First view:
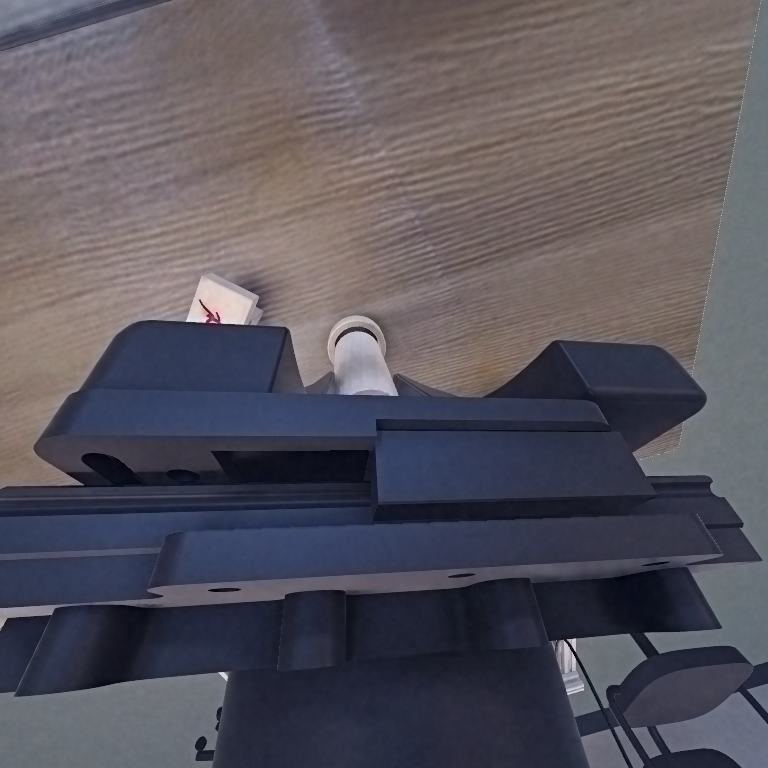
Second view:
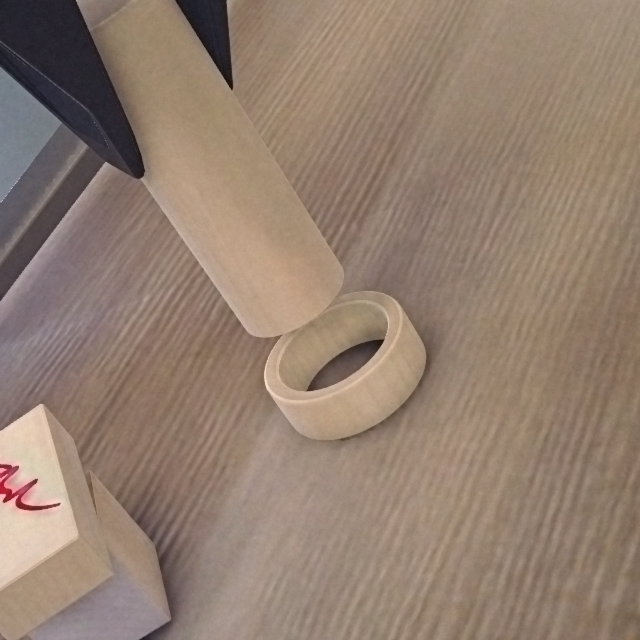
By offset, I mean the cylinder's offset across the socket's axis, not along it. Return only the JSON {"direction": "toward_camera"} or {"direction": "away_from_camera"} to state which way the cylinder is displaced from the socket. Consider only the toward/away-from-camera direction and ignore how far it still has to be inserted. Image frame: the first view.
{"direction": "toward_camera"}
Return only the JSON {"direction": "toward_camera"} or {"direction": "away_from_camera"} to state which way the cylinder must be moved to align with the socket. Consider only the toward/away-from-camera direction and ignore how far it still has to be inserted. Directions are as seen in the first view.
{"direction": "away_from_camera"}
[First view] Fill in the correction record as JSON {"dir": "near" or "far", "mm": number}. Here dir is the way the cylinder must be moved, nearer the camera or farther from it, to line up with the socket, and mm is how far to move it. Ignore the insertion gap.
{"dir": "far", "mm": 2.5}
